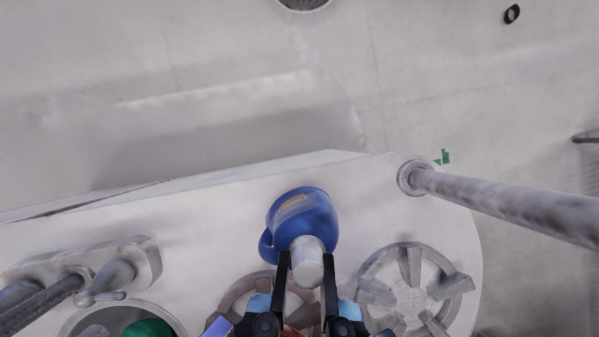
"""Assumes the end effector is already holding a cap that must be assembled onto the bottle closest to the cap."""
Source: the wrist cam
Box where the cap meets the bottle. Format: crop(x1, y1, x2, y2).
crop(260, 200, 360, 300)
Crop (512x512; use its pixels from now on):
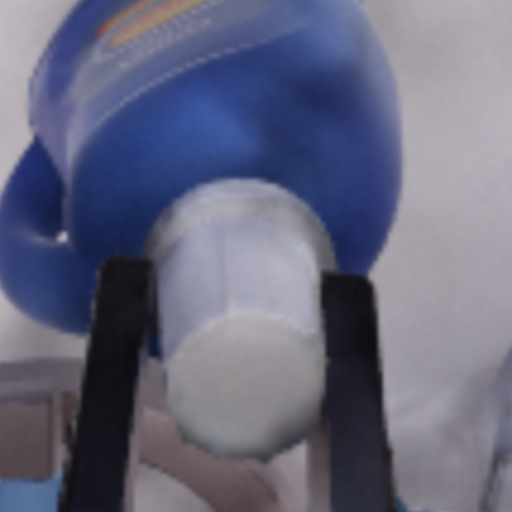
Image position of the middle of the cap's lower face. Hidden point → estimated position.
(237, 267)
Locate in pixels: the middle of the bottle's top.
(237, 255)
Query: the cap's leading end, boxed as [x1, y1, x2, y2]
[139, 177, 334, 355]
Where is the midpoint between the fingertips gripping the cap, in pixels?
(233, 309)
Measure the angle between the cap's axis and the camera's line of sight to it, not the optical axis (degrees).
32
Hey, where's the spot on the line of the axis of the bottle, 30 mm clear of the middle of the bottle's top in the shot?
(257, 386)
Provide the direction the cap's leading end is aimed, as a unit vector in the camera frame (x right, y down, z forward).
[-0.02, -0.19, 0.98]
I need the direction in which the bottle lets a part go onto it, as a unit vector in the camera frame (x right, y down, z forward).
[-0.04, -0.10, 0.99]
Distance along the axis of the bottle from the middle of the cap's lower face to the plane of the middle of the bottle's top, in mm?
2.8 mm
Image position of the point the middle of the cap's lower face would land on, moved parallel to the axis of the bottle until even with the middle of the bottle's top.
(235, 257)
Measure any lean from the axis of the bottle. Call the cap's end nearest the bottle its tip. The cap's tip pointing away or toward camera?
toward
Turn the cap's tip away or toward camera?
away
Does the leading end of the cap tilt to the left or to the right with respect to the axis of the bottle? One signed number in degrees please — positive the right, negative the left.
2
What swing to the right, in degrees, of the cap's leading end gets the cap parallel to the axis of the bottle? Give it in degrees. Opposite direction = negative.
-2
